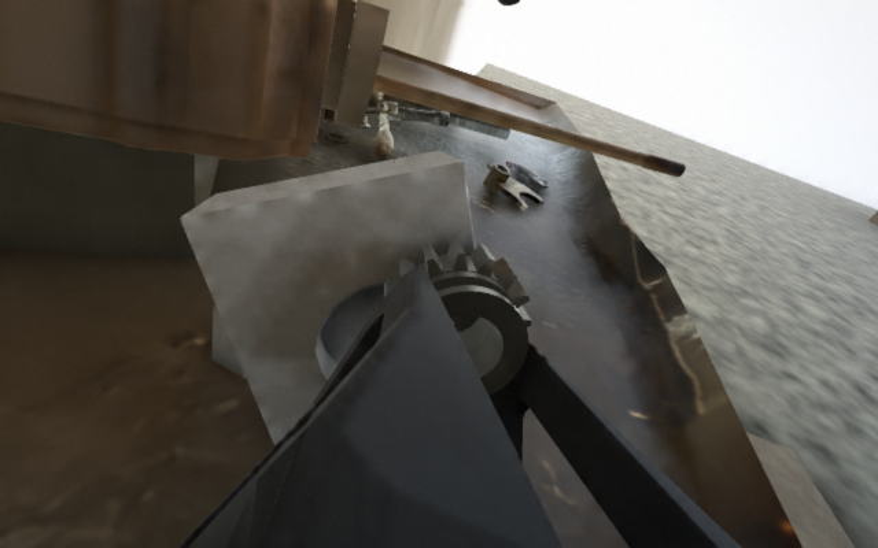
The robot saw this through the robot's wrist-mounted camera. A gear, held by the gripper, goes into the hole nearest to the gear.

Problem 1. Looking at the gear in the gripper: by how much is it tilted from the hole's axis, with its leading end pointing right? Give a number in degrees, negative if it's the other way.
5

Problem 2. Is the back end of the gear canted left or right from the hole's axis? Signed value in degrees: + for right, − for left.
-5

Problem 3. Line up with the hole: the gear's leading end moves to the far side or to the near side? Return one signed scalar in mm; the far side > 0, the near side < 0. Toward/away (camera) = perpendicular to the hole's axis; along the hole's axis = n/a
6.9

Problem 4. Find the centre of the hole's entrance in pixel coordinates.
(388, 346)

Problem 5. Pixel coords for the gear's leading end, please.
(451, 305)

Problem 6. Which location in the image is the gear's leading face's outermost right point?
(518, 285)

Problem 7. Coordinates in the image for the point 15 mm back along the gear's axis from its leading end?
(459, 334)

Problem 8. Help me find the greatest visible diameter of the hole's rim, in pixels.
141 px

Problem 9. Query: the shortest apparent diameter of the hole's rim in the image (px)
120 px

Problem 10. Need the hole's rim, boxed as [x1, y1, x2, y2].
[317, 283, 455, 403]

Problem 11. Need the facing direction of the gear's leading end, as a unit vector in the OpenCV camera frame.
[-0.12, -0.39, 0.91]

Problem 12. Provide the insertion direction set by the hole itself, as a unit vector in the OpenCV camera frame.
[-0.20, -0.36, 0.91]

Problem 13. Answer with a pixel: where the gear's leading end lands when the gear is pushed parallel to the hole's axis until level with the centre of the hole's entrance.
(449, 302)
